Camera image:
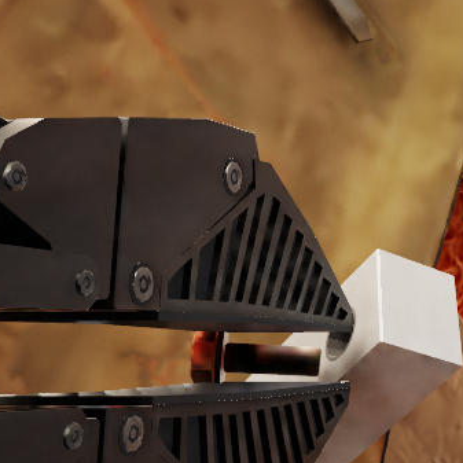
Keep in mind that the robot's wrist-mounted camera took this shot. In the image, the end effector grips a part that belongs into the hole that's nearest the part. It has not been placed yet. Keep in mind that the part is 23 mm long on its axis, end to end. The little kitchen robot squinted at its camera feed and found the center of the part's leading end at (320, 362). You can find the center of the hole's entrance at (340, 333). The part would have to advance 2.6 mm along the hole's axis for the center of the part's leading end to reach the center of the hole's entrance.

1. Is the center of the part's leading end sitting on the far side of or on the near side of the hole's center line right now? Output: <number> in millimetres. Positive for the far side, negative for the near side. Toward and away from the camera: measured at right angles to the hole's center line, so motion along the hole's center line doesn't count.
-1.3

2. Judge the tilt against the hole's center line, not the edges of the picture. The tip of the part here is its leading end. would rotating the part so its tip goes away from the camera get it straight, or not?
yes

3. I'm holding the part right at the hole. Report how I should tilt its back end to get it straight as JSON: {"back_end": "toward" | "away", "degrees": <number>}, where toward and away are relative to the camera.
{"back_end": "toward", "degrees": 25.1}

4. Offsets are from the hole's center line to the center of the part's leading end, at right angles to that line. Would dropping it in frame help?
No
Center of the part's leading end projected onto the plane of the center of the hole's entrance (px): (332, 365)

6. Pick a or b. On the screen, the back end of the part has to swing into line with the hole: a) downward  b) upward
b
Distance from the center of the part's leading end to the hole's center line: 6.4 mm
